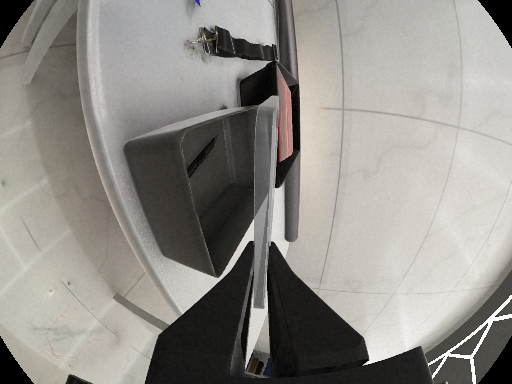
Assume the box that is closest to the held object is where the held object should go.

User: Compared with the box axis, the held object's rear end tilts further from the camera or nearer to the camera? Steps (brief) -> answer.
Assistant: If it were straight, the held object would be seen about 74° from end-on
It's seen about 88° from end-on
Its rear end leans 88 - 74 = 14° further from the camera, so its leading end points nearer to the camera
=> further

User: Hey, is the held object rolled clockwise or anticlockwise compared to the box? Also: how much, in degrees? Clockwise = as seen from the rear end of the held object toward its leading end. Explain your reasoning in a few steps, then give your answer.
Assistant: Across its leading end, its midline runs from [263, 233] to [268, 98]
Matched to the box, that would run from [263, 232] to [268, 98]
So it's rolled about 0°
=> 0 deg

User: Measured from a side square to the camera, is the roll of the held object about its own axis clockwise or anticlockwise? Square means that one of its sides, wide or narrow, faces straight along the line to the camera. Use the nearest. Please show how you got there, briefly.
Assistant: Across its leading end, its midline runs from [263, 233] to [268, 98]
Square to the camera, that would run from [261, 247] to [270, 103]
So it's rolled about 24° anticlockwise
=> anticlockwise
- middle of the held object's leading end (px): [266, 175]
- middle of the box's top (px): [246, 173]
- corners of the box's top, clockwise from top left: [176, 131], [266, 103], [271, 188], [217, 283]
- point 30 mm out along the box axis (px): [272, 174]
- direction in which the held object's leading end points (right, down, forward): [-0.99, -0.06, 0.09]
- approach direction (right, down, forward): [-0.95, -0.09, 0.31]
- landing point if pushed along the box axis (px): [236, 173]
